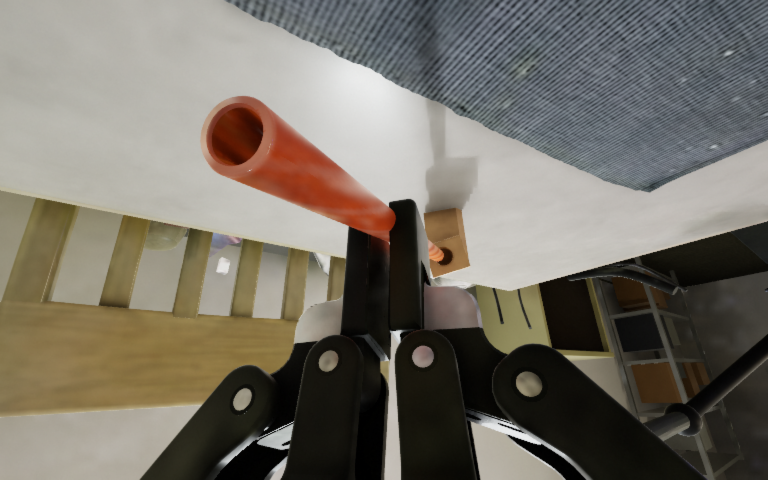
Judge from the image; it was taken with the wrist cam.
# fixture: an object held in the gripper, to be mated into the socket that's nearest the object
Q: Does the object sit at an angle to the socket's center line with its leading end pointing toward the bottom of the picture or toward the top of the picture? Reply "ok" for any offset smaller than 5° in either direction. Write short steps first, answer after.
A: Leading end at (437, 255)
50 mm back along its center line: (429, 250)
If it were straight, that would be at (432, 251)
The difference has a component of 0.8 px toward the top of the picture
At about 1.73 px/mm, that's 0.8 / 1.73 = 0.5 mm
Its rear end leans asin(0.5 / 50) = 1° that way, so its leading end points toward the bottom of the picture
Answer: ok

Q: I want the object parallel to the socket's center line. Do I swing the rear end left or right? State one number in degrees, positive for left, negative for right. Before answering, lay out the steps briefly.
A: Leading end at (437, 255)
50 mm back along its center line: (429, 250)
If it were straight, that would be at (432, 251)
The difference has a component of 2.1 px left
At about 1.74 px/mm, that's 2.1 / 1.74 = 1.2 mm
Its rear end leans asin(1.2 / 50) = 1° that way, so its leading end points right
Answer: -1

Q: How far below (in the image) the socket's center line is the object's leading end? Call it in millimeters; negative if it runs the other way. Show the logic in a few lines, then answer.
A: Leading end at (437, 255), socket at (443, 256)
Gap along the axis ≈ 1.8 mm
Pushed straight in, it lands at (437, 255)
Its miss has a component of 0.6 px toward the top of the picture
Scale that way ≈ 1.4 px/mm
Offset = 0.6 / 1.4 = 0.4 mm
Answer: -0.4

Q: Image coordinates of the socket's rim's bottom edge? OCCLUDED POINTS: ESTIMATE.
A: (443, 265)

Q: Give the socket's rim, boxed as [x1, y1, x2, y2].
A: [433, 246, 452, 265]

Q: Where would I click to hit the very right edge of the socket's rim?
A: (452, 255)

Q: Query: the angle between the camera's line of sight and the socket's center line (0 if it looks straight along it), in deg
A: 4

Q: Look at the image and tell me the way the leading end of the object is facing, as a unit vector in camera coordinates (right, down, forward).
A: [0.24, 0.10, 0.97]
